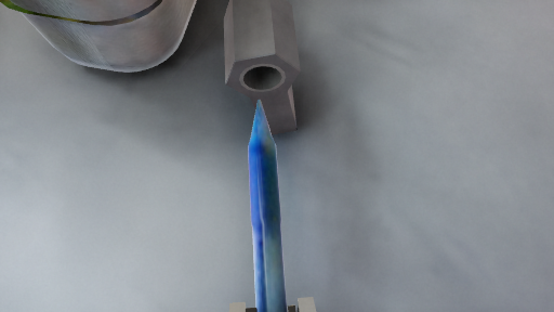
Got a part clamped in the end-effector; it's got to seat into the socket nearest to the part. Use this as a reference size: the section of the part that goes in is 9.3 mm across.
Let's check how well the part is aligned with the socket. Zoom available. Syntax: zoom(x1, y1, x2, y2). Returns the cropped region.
zoom(190, 10, 370, 190)
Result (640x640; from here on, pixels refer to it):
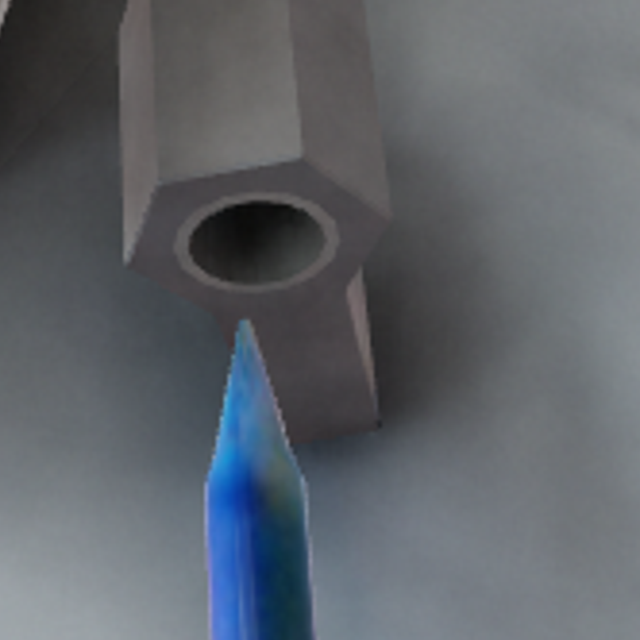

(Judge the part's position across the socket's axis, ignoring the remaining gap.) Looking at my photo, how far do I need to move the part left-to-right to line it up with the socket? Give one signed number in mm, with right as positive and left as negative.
+1.8 mm

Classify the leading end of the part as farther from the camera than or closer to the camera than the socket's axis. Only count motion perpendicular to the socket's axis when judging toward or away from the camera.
farther

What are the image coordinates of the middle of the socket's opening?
(257, 244)

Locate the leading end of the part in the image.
(244, 322)

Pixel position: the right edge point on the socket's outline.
(326, 239)

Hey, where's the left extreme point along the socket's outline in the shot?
(187, 249)

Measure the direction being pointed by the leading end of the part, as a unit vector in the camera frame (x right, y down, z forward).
[-0.08, -0.91, 0.41]

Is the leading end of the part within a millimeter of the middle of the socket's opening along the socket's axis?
no

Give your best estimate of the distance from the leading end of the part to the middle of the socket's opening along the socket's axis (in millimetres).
7.5 mm

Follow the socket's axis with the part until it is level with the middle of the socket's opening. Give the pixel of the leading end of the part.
(240, 260)
